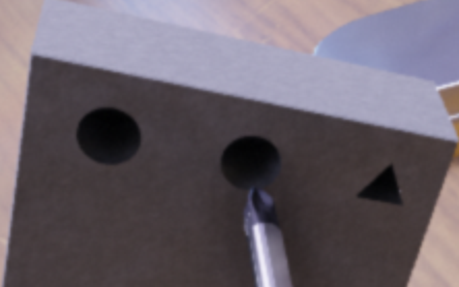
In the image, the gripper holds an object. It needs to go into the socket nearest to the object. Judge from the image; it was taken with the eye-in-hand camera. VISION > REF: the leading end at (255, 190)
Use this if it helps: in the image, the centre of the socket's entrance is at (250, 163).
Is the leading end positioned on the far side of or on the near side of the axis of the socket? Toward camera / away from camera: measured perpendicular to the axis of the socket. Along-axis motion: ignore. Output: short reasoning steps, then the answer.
Leading end at (255, 190), socket at (250, 163)
Gap along the axis ≈ 2.6 mm
Pushed straight in, it lands at (254, 183)
Its miss has a component of 20.1 px to the far side
Scale that way ≈ 4.91 px/mm
Offset = 20.1 / 4.91 = 4.1 mm
=> far side
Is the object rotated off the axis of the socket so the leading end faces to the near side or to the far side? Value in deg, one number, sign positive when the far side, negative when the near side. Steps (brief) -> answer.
Leading end at (255, 190)
20 mm back along its center line: (267, 258)
If it were straight, that would be at (261, 249)
The difference has a component of 10.2 px to the far side
At about 5.07 px/mm, that's 10.2 / 5.07 = 2.0 mm
Its back end leans asin(2.0 / 20) = 6° that way, so its leading end points to the near side
=> -6
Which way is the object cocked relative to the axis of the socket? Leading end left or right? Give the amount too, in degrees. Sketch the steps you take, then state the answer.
Leading end at (255, 190)
20 mm back along its center line: (267, 258)
If it were straight, that would be at (261, 249)
The difference has a component of 4.8 px right
At about 6.02 px/mm, that's 4.8 / 6.02 = 0.8 mm
Its back end leans asin(0.8 / 20) = 2° that way, so its leading end points left
=> left, 2°
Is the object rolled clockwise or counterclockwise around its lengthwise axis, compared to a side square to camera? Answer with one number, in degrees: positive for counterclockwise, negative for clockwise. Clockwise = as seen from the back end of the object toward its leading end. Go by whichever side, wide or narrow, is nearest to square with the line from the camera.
-21
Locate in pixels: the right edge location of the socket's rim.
(281, 160)
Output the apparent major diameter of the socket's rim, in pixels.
61 px
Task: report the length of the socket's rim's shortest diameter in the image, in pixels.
54 px
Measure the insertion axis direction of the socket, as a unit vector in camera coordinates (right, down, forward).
[-0.15, -0.58, 0.80]
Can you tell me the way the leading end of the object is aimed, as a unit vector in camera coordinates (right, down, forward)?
[-0.19, -0.66, 0.73]
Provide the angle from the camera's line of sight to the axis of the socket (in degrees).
28°
